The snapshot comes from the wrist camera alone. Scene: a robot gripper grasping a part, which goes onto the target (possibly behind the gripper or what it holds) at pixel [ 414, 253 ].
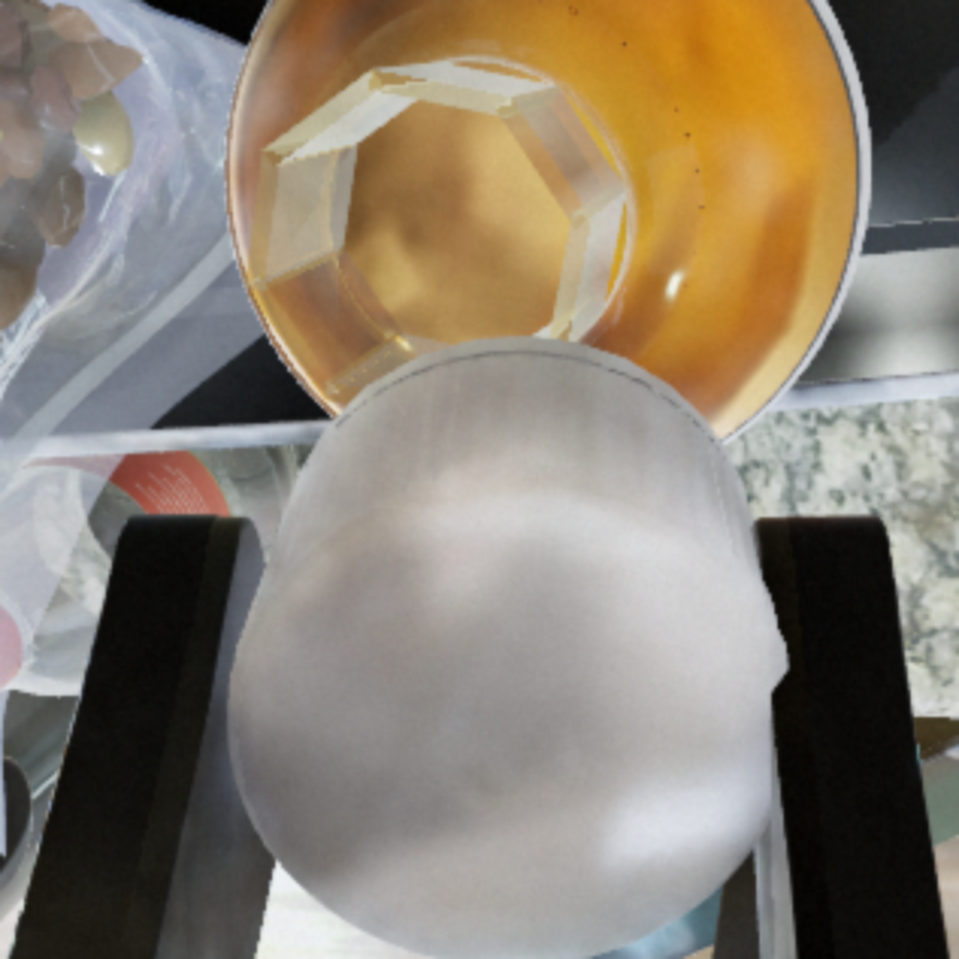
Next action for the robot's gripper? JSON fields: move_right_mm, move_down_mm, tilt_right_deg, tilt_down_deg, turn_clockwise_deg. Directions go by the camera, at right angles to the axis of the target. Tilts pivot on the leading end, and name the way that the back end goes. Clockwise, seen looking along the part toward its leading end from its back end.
{"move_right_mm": -9.8, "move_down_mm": -18.0, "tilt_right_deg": -9, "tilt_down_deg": -6, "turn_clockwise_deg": 0}
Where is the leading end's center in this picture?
[517, 558]
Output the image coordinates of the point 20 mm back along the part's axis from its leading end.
[502, 708]
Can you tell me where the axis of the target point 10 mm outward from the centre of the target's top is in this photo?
[375, 273]
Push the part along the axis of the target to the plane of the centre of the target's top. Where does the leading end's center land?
[551, 505]
